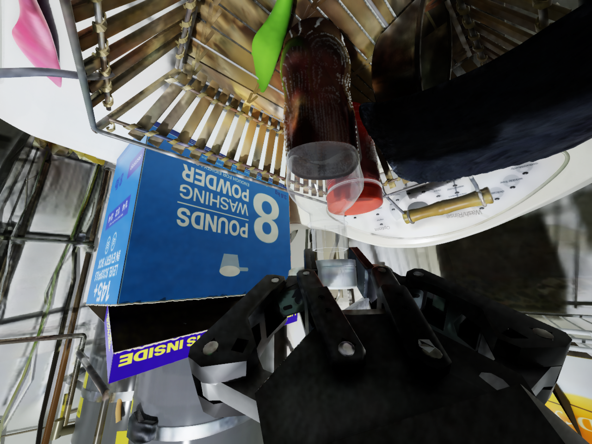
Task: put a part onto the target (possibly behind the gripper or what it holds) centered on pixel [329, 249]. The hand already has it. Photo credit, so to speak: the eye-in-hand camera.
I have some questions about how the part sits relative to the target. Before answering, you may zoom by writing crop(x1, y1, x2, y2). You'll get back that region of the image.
crop(270, 210, 370, 310)
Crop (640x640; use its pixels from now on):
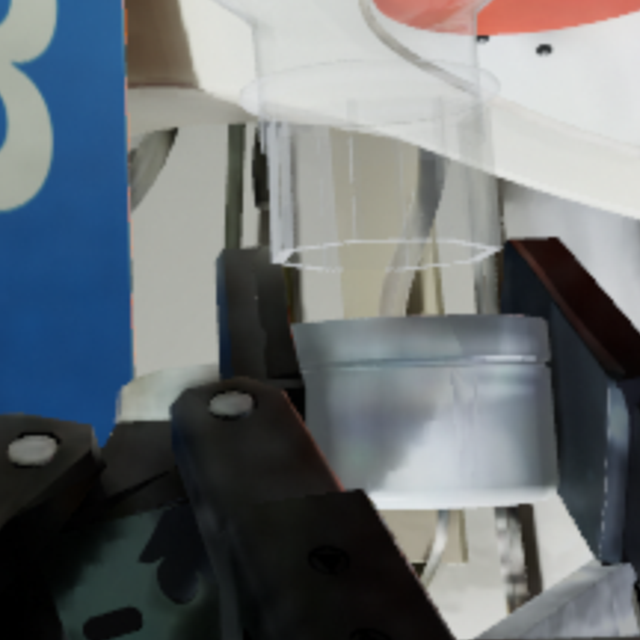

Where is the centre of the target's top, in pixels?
(382, 256)

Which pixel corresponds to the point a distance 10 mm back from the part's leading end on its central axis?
(414, 414)

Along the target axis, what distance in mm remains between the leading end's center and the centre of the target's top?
7.6 mm

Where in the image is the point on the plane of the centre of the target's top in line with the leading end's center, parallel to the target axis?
(404, 259)

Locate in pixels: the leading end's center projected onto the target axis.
(386, 322)

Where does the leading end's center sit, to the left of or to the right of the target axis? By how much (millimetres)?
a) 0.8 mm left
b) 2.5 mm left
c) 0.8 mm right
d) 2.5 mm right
d

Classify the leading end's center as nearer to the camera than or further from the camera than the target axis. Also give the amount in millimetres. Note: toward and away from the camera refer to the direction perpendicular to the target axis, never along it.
Hard to tell from this view: probably between 4.0 mm nearer and 7.0 mm further. A closer look or another angle would help.
